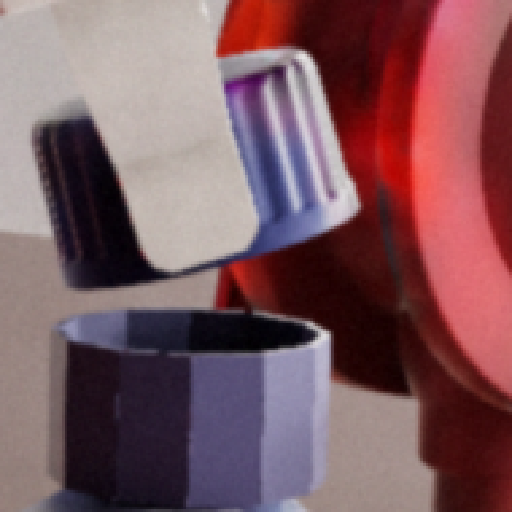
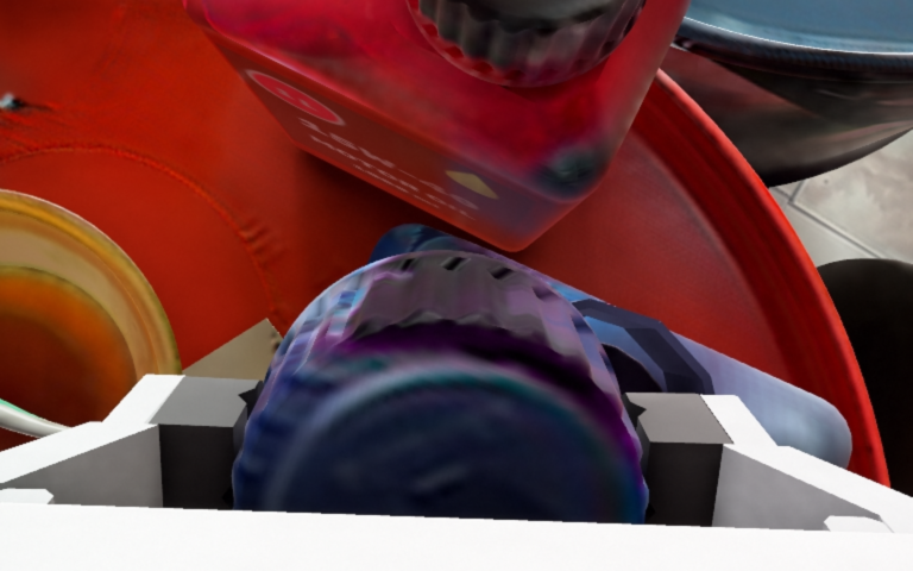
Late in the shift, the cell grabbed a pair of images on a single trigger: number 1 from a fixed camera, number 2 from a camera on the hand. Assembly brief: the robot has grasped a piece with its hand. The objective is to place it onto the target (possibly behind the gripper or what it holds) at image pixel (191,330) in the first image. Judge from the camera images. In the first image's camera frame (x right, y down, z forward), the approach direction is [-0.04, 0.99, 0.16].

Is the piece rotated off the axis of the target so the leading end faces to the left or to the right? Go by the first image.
right
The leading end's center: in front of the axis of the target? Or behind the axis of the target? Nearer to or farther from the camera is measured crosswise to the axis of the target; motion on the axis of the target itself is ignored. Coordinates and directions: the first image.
behind
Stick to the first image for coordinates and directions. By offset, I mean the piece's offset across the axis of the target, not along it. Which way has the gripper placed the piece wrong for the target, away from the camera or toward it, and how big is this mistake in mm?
Away from the camera, 21.6 mm.
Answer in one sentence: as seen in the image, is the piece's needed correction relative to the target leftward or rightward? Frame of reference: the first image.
Its needed correction is leftward.
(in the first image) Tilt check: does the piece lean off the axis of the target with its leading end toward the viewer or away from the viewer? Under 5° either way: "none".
none
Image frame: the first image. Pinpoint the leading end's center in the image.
(211, 244)
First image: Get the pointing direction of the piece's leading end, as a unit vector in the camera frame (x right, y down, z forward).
[0.24, 0.95, 0.18]
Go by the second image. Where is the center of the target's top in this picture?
(584, 442)
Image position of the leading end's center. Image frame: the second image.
(441, 424)
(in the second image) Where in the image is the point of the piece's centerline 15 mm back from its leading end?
(440, 473)
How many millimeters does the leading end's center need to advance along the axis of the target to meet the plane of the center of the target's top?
10.2 mm
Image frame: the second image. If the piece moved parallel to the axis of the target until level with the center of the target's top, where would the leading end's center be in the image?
(440, 415)
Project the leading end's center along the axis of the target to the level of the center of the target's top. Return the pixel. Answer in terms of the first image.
(209, 307)
